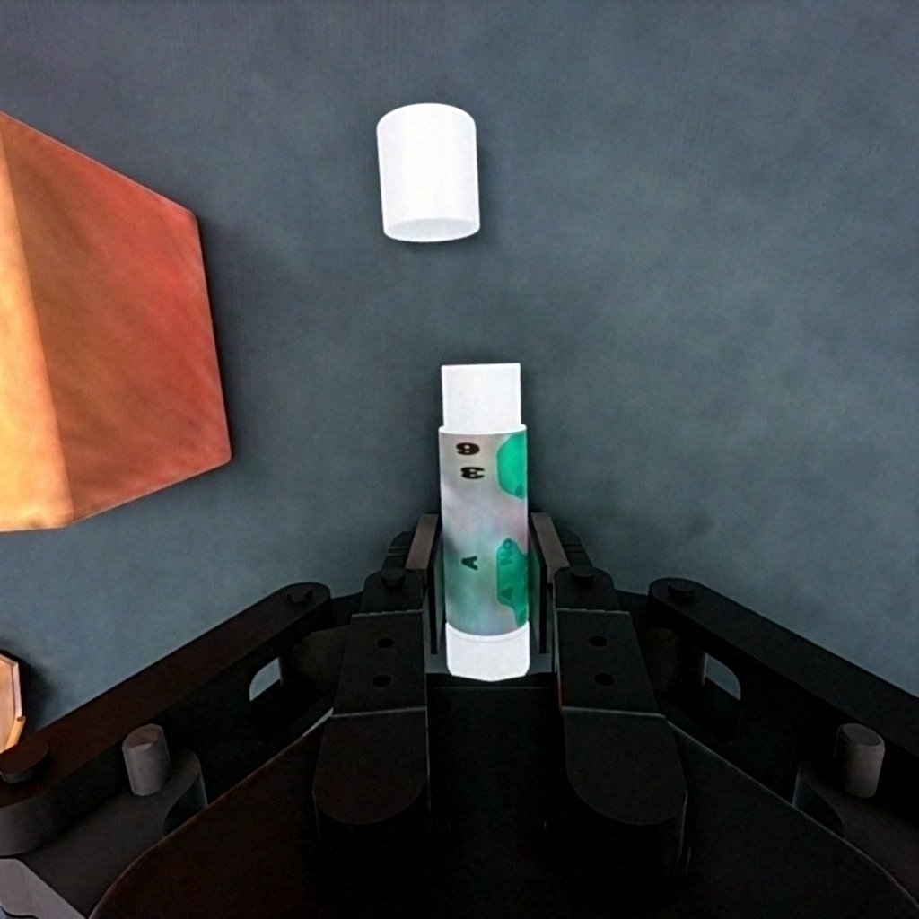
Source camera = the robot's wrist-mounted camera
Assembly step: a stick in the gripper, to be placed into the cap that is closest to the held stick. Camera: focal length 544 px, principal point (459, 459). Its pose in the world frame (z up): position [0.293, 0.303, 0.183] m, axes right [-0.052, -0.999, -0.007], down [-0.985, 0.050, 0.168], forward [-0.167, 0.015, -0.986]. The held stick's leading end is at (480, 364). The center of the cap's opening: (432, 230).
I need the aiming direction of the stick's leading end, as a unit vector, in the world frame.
[1.00, -0.02, 0.00]
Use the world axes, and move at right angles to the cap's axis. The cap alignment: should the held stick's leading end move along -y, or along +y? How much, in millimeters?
11 mm +y
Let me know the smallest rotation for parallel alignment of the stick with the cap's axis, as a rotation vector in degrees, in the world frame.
[0, 0, 1]
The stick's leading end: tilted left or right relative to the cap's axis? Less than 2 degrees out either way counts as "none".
none
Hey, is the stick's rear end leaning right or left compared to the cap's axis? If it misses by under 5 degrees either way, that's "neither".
neither
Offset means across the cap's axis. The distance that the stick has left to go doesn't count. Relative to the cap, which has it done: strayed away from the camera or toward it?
away
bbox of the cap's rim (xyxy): [390, 219, 473, 240]
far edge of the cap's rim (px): (434, 240)
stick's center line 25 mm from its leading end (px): (483, 459)
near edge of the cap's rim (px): (429, 219)
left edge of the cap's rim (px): (390, 233)
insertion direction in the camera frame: [-0.05, -0.98, -0.17]
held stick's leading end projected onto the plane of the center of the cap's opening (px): (474, 229)
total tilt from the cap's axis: 1 degree
